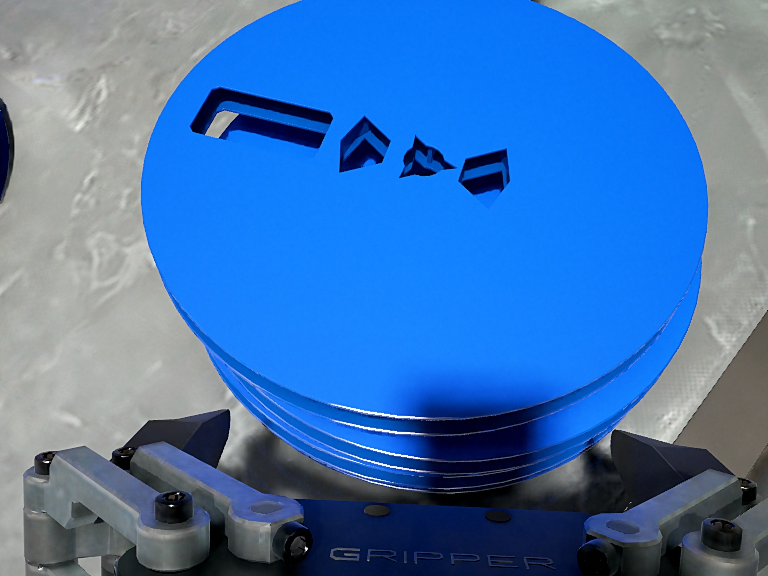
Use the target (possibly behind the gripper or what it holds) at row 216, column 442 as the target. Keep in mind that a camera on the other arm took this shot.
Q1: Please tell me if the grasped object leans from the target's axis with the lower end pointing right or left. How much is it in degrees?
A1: 0 degrees

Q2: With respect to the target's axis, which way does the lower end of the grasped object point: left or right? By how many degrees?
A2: 0 degrees

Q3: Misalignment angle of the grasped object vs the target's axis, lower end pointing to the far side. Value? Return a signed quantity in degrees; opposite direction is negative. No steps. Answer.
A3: -1
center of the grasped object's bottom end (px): (422, 183)
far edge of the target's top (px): (459, 41)
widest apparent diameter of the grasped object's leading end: 546 px
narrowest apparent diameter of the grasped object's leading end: 427 px
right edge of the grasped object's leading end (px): (695, 209)
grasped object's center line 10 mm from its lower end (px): (423, 163)
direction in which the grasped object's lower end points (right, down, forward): [-0.01, 0.54, 0.84]
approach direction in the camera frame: [-0.02, 0.53, 0.85]
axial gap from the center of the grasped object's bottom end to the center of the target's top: 17.1 mm
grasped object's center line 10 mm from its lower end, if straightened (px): (423, 163)
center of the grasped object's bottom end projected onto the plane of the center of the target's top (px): (419, 215)
